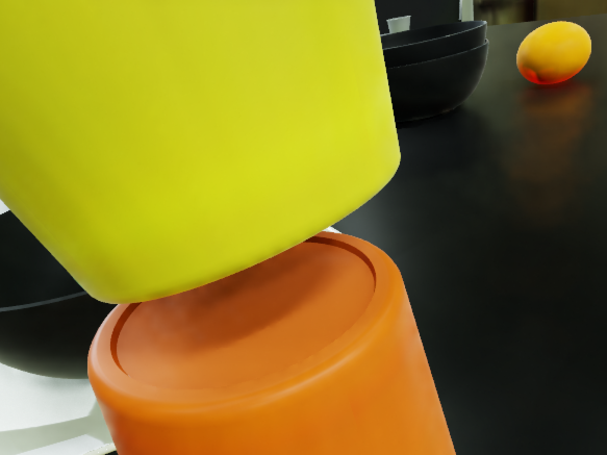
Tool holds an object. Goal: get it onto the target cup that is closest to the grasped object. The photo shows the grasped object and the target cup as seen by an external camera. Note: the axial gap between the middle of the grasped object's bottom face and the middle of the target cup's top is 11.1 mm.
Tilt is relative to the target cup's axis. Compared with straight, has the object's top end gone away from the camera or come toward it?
Away
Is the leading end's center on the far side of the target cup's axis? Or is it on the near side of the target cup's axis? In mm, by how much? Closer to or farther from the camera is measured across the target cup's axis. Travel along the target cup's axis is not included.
Far side, 4.4 mm
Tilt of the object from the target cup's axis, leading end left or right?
Right
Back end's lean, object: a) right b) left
b
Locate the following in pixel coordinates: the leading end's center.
[250, 221]
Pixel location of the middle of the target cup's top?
[245, 295]
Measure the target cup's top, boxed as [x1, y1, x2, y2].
[83, 227, 400, 409]
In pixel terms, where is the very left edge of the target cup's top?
[85, 344]
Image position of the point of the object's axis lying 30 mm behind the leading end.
[160, 35]
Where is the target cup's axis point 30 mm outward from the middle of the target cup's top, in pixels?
[185, 118]
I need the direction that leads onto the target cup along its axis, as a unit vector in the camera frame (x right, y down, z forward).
[0.17, 0.83, 0.53]
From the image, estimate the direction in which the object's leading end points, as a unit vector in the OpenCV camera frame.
[0.36, 0.84, 0.41]
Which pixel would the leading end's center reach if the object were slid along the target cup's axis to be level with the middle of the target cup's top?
[267, 276]
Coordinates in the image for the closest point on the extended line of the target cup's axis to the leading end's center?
[226, 238]
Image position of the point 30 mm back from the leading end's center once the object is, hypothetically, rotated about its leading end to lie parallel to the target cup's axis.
[190, 22]
